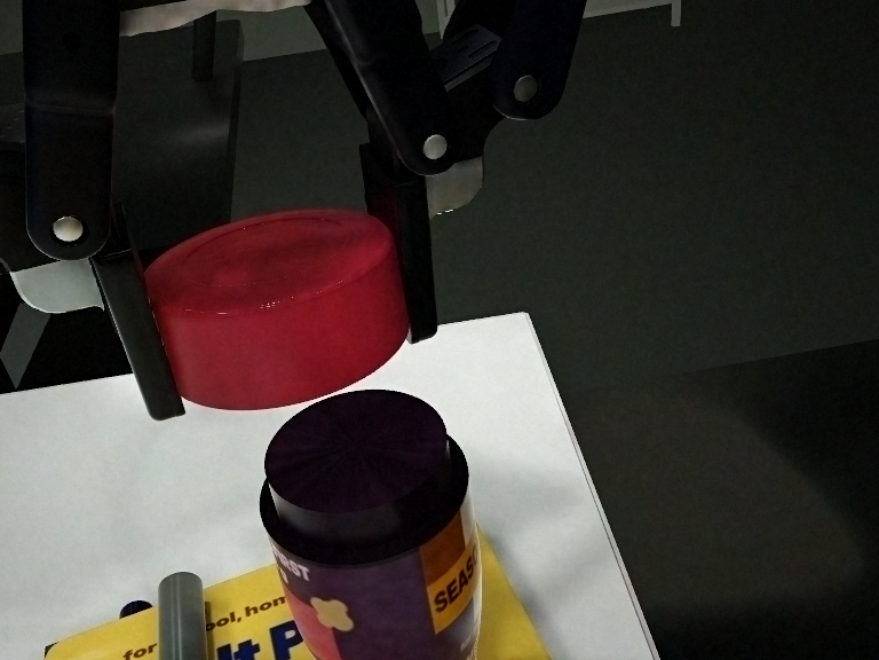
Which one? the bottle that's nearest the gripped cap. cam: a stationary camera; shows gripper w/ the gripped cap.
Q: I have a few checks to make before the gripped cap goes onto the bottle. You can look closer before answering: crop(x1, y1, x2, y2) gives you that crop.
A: crop(90, 190, 520, 620)
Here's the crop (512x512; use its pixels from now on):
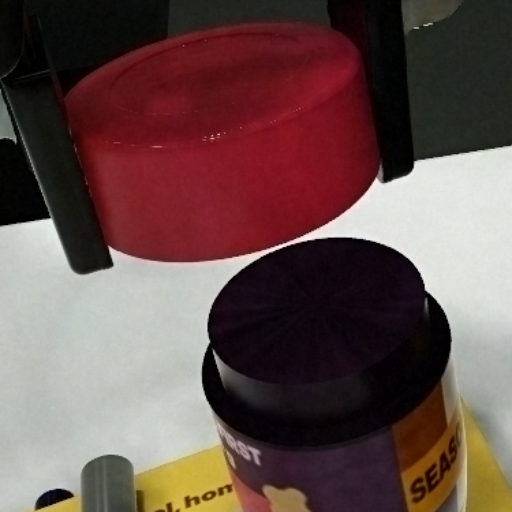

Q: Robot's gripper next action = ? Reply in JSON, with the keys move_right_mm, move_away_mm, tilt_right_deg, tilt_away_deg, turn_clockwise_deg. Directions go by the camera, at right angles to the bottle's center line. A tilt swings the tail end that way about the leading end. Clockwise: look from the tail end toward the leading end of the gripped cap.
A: {"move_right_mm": 8.6, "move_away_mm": 2.0, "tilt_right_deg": 0, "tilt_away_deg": -5, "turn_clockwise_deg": 0}

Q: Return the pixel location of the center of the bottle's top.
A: [316, 304]

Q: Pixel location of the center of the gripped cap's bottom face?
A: [237, 181]

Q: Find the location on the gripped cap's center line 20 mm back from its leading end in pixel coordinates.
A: [210, 74]

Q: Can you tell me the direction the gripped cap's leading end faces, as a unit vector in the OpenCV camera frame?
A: [0.14, 0.88, 0.46]

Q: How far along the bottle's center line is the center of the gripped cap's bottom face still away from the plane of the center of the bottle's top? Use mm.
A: 32 mm

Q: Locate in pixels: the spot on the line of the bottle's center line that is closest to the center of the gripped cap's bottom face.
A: [285, 164]

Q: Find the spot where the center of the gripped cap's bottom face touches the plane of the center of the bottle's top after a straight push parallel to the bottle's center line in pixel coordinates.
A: [274, 322]
